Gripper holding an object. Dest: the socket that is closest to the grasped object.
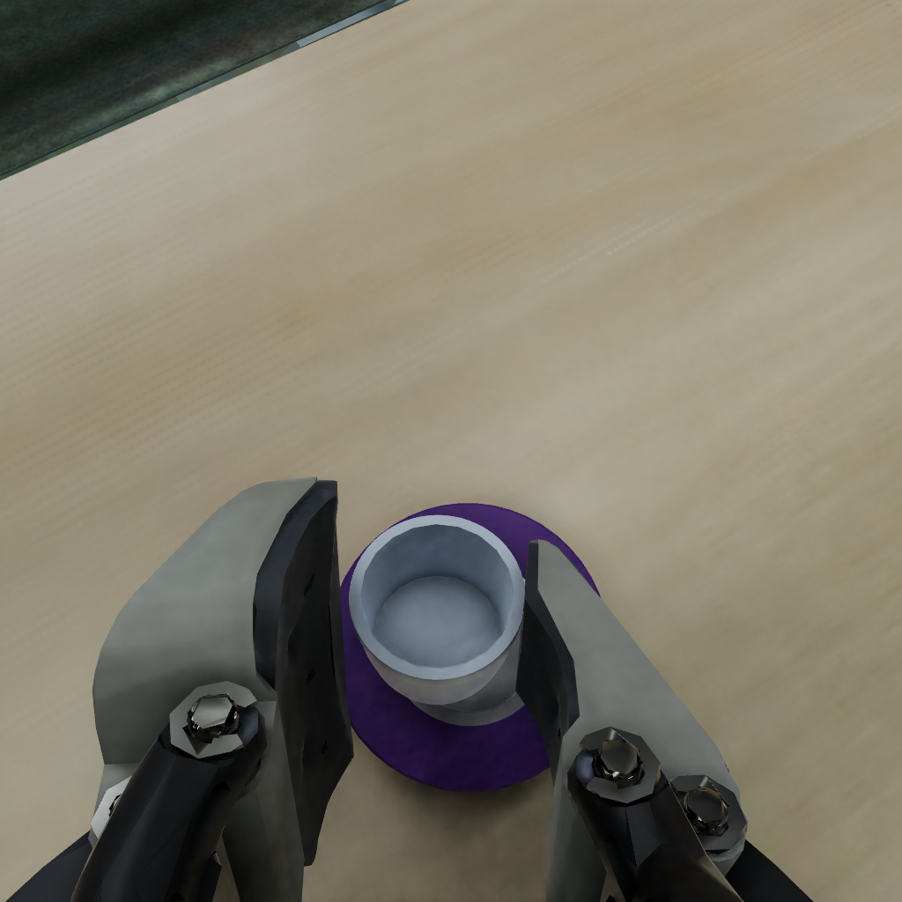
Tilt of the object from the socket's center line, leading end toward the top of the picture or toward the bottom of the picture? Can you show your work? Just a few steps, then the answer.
Leading end at (437, 640)
20 mm back along its center line: (437, 598)
If it were straight, that would be at (437, 626)
The difference has a component of 27.8 px toward the top of the picture
At about 6.05 px/mm, that's 27.8 / 6.05 = 4.6 mm
Its upper end leans asin(4.6 / 20) = 13° that way, so its leading end points toward the bottom of the picture
Answer: down
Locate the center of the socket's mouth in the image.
(469, 638)
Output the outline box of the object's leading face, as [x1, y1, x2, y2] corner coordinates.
[372, 579, 503, 706]
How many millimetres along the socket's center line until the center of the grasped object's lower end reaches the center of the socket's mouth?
Hard to tell when looking along the axis: probably 0 to 14 mm. A look from the side would settle it.
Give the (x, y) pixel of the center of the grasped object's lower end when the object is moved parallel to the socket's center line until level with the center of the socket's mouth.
(437, 646)
